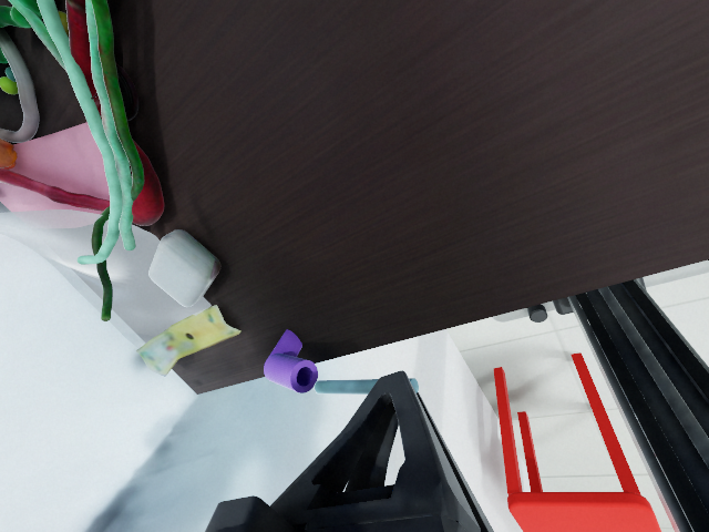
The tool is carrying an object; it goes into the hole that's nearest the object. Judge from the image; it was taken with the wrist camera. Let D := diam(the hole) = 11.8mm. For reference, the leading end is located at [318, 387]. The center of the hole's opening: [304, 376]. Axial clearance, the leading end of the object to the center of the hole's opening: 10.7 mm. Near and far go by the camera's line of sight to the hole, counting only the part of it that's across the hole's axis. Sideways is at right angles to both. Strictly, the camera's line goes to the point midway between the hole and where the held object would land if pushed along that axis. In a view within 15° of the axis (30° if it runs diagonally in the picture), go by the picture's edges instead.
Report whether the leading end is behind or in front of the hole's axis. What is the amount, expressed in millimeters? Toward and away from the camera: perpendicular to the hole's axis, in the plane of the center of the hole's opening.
5.3 mm behind

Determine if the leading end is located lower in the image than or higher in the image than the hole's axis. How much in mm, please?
3.2 mm lower

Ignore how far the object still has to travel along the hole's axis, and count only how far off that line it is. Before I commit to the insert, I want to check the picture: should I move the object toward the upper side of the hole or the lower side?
Move it toward the upper side in the picture.

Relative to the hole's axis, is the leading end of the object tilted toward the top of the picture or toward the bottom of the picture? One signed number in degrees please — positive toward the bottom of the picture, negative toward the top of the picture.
12.1

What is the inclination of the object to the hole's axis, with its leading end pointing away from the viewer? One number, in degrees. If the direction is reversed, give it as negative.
-5.5

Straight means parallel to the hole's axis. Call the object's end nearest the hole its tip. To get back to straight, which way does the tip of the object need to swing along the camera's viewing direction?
Away from the camera

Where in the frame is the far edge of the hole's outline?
[312, 379]

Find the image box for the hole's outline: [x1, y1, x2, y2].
[296, 366, 312, 386]

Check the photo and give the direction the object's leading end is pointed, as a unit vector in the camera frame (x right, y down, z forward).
[-0.74, 0.24, 0.63]

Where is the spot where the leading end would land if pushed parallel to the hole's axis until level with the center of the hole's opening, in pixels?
[309, 383]

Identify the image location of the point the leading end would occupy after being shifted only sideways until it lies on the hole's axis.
[313, 379]

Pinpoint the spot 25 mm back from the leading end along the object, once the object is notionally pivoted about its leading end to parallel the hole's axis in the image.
[343, 395]

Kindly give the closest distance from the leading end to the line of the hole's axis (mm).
6.2
